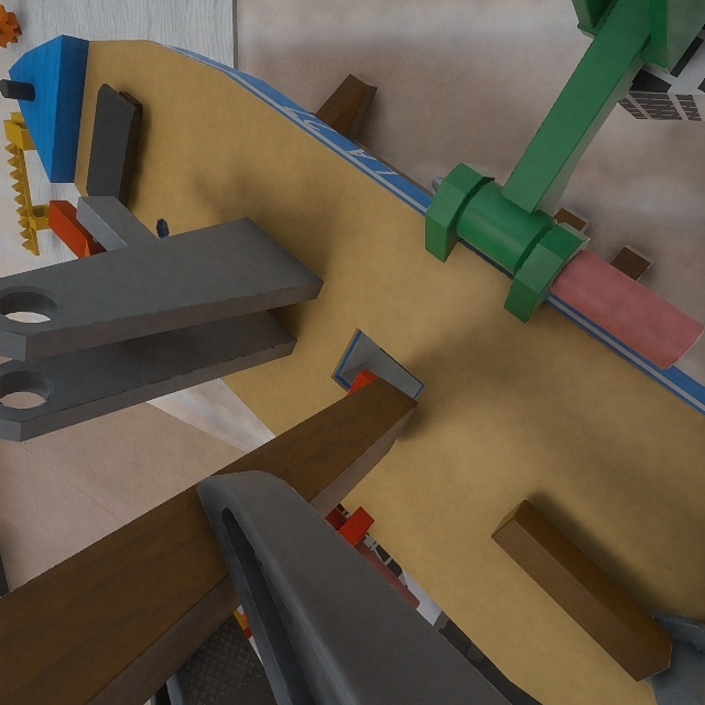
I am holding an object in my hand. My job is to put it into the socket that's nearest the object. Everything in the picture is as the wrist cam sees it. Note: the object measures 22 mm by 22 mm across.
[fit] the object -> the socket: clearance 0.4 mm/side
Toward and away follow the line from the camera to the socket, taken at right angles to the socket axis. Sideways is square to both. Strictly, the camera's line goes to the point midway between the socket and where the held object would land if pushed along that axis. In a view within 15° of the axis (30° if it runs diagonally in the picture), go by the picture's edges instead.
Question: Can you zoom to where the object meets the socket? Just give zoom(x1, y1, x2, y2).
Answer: zoom(180, 270, 540, 630)
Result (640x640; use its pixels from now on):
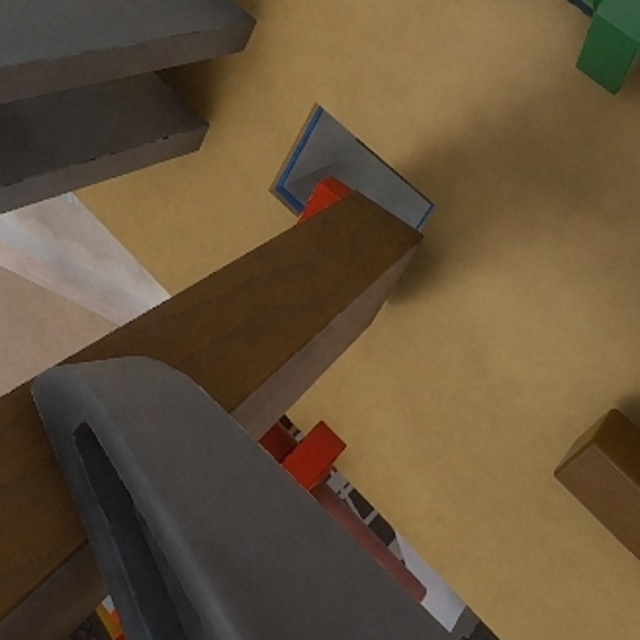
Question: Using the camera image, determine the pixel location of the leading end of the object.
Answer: (353,246)
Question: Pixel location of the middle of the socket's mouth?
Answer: (346,197)
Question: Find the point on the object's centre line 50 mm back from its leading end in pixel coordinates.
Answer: (235,334)
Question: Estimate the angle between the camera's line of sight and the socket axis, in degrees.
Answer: 39°
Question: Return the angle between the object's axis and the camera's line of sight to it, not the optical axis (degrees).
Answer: 25°
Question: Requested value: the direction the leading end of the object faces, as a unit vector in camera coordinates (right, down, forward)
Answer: [0.39, -0.16, 0.91]
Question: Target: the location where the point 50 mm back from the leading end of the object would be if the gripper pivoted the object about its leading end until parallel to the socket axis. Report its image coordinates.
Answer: (175,356)
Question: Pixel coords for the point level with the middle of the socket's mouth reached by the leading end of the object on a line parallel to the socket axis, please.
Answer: (364,239)
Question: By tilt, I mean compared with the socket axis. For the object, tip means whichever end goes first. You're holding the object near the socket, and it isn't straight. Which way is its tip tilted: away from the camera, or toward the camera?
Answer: away
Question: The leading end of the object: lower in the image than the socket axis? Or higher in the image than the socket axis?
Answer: lower
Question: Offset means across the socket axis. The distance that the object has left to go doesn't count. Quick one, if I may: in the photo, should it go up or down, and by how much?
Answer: Up, 9 mm
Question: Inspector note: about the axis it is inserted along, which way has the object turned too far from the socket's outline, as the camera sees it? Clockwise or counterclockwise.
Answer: counterclockwise
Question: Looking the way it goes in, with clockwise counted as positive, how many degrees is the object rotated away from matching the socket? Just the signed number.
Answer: -5
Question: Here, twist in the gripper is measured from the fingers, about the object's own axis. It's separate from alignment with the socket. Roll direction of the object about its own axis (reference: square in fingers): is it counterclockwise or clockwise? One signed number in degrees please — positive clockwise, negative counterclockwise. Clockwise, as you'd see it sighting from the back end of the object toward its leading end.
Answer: -7
